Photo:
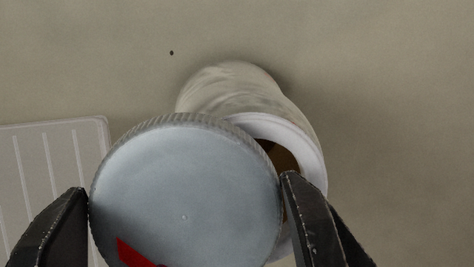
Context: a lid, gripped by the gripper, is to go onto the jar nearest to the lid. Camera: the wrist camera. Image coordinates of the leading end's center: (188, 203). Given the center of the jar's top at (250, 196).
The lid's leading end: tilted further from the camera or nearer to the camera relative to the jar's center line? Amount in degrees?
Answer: 0°
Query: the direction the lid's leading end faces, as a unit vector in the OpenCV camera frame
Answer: [0.01, -0.25, 0.97]
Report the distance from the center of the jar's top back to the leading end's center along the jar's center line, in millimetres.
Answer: 4.3 mm
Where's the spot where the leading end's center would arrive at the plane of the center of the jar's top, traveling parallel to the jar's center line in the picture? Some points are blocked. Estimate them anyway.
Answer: (188, 198)
